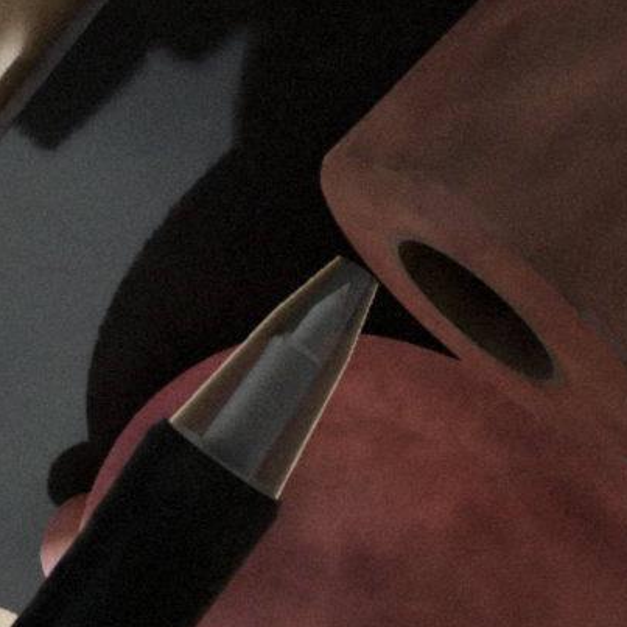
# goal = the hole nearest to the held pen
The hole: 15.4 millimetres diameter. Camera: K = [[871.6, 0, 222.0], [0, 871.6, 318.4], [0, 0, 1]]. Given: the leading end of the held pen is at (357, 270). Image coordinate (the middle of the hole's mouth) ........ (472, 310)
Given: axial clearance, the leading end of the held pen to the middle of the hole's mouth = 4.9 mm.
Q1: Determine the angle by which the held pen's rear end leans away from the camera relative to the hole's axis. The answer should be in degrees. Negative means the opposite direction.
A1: 1.4

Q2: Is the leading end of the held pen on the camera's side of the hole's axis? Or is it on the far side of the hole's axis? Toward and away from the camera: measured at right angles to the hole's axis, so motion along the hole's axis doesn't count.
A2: camera's side

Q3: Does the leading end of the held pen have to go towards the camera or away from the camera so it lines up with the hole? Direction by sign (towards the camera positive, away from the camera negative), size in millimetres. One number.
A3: -5

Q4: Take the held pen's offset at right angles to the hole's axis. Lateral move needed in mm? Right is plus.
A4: 8 mm
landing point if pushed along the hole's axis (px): (403, 224)
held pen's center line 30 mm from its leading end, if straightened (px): (68, 567)
